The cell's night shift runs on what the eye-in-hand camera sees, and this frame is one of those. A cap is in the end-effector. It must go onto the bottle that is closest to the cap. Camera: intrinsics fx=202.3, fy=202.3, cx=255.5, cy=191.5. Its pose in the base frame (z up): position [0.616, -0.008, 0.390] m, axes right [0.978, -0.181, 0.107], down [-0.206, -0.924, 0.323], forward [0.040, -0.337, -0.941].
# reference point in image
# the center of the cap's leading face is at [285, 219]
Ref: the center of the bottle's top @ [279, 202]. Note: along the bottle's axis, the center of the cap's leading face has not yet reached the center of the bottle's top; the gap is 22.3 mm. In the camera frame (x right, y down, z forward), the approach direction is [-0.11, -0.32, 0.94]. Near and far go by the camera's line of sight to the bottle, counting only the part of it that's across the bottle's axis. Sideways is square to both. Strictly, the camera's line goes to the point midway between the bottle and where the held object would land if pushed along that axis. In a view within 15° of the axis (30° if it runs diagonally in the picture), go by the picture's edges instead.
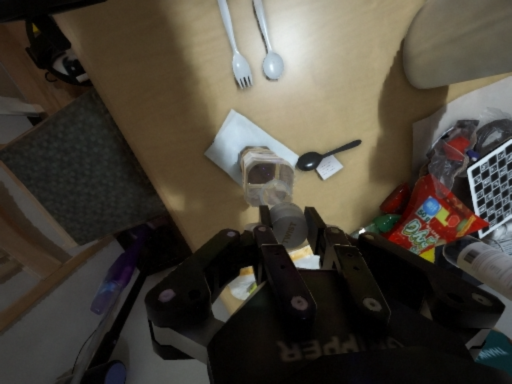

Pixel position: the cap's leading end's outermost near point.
[276, 204]
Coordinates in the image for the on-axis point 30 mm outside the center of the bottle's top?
[287, 216]
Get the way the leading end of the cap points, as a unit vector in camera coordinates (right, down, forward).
[-0.01, -0.36, 0.93]
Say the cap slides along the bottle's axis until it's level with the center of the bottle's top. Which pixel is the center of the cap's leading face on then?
[279, 208]
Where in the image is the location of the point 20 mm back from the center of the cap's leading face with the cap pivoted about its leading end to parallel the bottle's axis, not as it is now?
[291, 231]
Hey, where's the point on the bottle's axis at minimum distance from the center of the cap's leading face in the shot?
[285, 212]
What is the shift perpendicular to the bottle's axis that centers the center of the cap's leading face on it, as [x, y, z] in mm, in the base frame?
[0.9, 6.4, 0.0]
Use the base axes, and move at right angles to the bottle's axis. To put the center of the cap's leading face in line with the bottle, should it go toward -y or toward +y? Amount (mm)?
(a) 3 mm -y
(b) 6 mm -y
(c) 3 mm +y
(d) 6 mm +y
d
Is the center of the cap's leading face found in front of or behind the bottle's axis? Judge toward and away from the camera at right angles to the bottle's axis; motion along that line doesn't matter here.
behind
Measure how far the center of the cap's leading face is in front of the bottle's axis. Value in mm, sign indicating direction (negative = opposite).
-6
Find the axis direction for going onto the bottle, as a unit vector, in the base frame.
[0.00, 0.00, -1.00]
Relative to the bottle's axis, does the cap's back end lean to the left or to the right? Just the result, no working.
left
